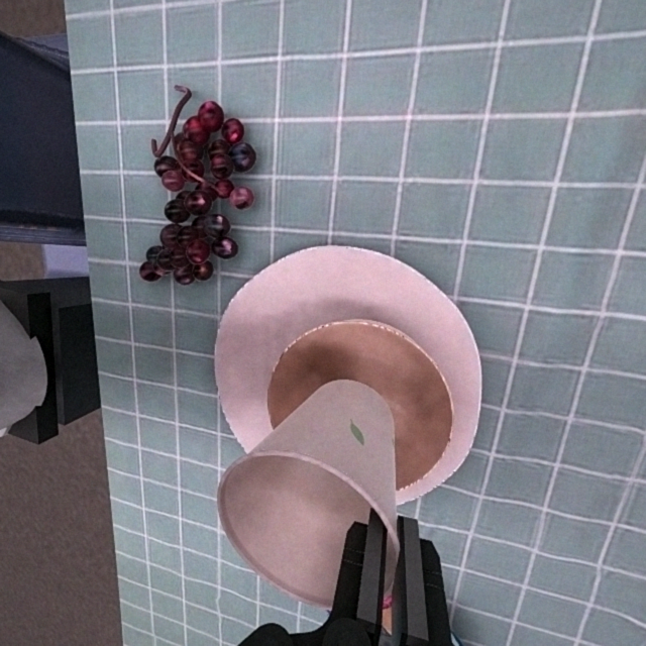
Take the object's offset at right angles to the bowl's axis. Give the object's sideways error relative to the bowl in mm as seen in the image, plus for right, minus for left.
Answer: -1 mm

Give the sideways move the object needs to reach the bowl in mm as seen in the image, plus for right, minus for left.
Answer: +1 mm

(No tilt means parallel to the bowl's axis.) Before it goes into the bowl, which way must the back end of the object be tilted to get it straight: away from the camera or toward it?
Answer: The back end must be tilted 6° toward the camera.

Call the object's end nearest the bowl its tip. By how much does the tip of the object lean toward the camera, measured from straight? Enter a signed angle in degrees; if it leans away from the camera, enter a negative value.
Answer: 6°

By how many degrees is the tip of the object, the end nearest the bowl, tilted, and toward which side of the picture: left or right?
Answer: 3° to the right

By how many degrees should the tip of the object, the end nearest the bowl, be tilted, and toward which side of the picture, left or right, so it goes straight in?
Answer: 3° to the left

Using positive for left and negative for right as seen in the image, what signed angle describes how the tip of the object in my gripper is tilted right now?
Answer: -3°
